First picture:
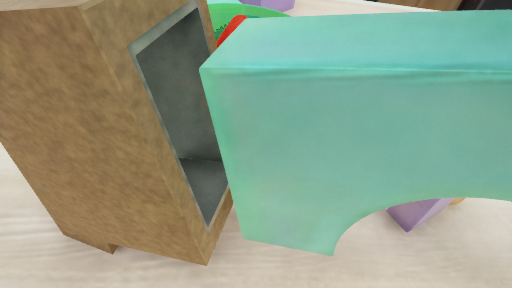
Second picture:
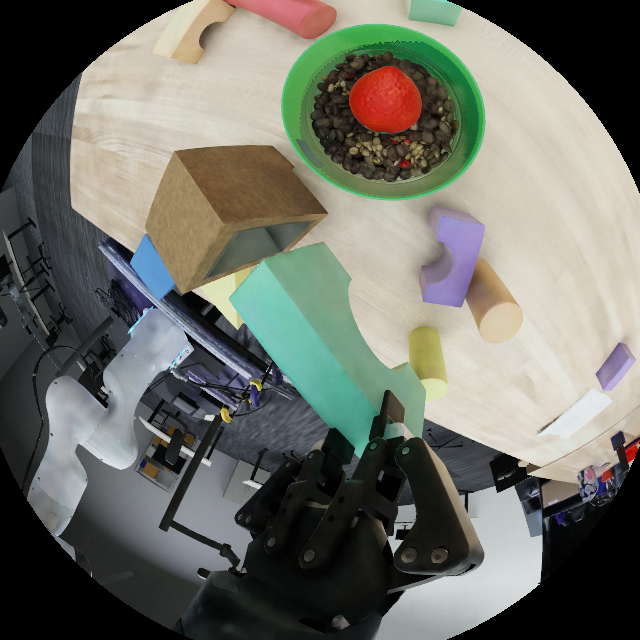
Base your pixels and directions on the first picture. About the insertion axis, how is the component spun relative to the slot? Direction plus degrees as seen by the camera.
CW 2°

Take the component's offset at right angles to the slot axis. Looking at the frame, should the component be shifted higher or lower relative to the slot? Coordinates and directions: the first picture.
Higher

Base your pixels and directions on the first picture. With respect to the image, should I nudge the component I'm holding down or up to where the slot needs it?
up

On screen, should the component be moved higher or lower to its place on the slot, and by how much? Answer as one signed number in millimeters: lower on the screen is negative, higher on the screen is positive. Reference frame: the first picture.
+3 mm
